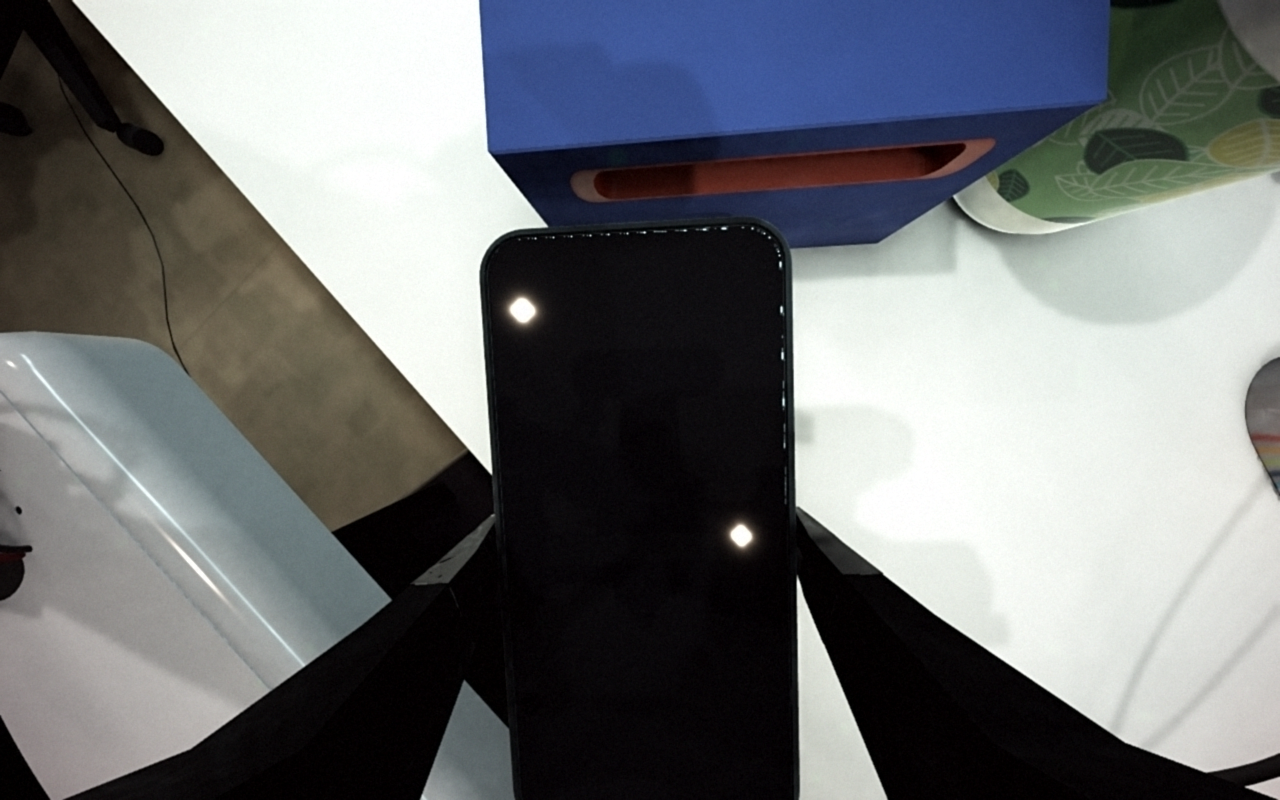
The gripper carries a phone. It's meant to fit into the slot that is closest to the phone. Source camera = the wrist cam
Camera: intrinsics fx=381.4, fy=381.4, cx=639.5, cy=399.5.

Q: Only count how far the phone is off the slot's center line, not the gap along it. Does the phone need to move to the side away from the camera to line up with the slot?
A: No
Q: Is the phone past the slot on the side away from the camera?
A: Yes
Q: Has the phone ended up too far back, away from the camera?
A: Yes
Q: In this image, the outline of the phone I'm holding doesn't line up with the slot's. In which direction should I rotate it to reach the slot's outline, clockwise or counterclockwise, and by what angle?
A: Counterclockwise, 2°.
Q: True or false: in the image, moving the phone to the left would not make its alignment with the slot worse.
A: False
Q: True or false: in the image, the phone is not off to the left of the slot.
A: False
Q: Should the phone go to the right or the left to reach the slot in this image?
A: The right
